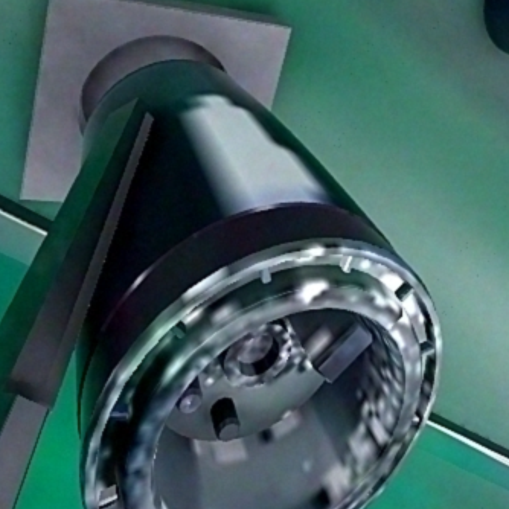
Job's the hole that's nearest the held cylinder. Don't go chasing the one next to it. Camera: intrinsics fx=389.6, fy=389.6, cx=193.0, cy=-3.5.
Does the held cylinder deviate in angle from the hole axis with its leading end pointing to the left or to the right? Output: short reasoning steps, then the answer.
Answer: Leading end at x=173, y=143
50 mm back along its center line: x=211, y=239
If it were straight, that would be at x=194, y=249
The difference has a component of 19.1 px to the right
At about 3.78 px/mm, that's 19.1 / 3.78 = 5.1 mm
Its back end leans asin(5.1 / 50) = 6° that way, so its leading end points to the left
=> Left
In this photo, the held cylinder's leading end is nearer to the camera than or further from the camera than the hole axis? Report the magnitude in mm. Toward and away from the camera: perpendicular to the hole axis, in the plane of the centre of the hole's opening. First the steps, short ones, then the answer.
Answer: Leading end at x=173, y=143, hole at x=158, y=110
Gap along the axis ≈ 24.3 mm
Pushed straight in, it lands at x=167, y=113
Its miss has a component of 4.5 px further from the camera
Scale that way ≈ 2.04 px/mm
Offset = 4.5 / 2.04 = 2.2 mm
=> 2.2 mm further
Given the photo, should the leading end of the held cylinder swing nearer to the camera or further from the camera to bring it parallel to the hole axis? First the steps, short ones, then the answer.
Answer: Leading end at x=173, y=143
50 mm back along its center line: x=211, y=239
If it were straight, that would be at x=194, y=249
The difference has a component of 4.1 px nearer to the camera
At about 3.14 px/mm, that's 4.1 / 3.14 = 1.3 mm
Its back end leans asin(1.3 / 50) = 1° that way, so its leading end points further from the camera
=> Nearer
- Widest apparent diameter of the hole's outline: 158 px
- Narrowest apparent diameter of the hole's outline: 142 px
